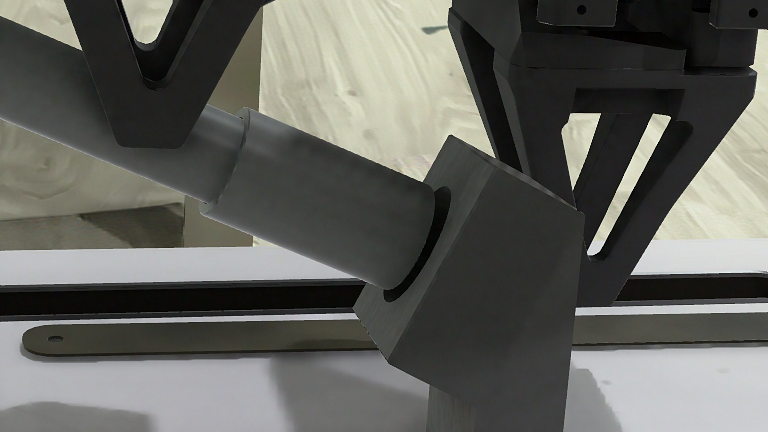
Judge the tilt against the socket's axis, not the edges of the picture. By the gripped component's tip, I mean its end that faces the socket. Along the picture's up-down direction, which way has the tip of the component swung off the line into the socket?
Upward
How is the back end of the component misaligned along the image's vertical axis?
Tilted down
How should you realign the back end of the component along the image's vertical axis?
Tilt it up
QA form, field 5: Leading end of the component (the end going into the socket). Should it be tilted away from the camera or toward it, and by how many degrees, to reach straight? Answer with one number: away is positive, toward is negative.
-4°
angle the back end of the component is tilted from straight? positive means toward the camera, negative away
+4°
